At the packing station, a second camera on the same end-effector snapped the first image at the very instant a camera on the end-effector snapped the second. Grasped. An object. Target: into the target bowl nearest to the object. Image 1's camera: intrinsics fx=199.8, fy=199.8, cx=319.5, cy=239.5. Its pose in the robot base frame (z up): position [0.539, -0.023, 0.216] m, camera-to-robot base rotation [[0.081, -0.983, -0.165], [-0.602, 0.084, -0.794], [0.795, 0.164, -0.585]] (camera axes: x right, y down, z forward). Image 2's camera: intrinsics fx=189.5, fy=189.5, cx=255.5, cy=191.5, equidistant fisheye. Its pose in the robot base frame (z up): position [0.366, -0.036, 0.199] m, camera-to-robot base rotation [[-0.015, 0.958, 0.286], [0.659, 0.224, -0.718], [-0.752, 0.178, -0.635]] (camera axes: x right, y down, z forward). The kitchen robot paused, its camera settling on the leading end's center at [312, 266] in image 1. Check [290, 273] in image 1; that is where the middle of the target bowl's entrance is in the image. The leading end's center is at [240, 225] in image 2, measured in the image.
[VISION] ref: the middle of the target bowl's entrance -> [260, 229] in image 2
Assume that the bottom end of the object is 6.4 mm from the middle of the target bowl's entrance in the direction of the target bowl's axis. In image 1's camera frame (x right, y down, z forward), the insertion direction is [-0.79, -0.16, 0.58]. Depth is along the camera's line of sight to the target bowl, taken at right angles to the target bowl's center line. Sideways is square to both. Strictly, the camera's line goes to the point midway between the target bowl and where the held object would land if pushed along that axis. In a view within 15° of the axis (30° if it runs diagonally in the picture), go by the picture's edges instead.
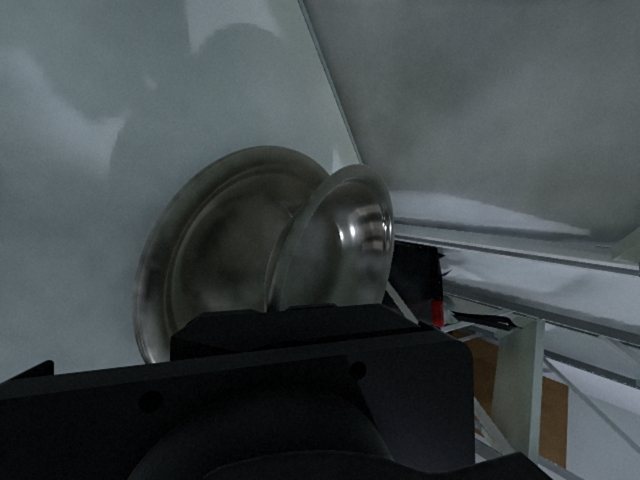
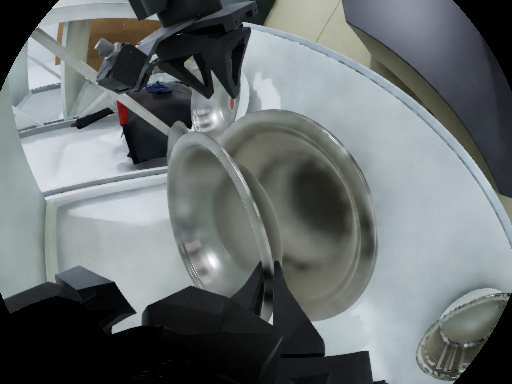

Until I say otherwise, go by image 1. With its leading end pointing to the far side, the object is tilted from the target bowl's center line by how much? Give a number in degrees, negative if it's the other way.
0
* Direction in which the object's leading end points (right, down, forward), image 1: [-0.79, -0.17, 0.59]
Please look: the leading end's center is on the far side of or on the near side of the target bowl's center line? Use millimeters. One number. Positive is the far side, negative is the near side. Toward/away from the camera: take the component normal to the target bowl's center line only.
24.1
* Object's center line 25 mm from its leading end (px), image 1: [329, 271]
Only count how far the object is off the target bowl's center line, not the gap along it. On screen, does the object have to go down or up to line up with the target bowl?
Down
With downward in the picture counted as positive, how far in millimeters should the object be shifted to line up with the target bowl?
+15.7 mm
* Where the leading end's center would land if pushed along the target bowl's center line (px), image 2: [245, 224]
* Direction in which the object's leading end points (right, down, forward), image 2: [0.75, -0.17, 0.64]
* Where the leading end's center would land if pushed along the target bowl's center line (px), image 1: [308, 264]
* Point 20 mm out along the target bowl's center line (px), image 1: [304, 279]
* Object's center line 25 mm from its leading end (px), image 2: [223, 231]
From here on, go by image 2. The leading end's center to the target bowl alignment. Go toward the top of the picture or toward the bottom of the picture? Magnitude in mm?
Down, 12.0 mm
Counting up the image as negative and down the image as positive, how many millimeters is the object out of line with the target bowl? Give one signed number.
-12.0 mm
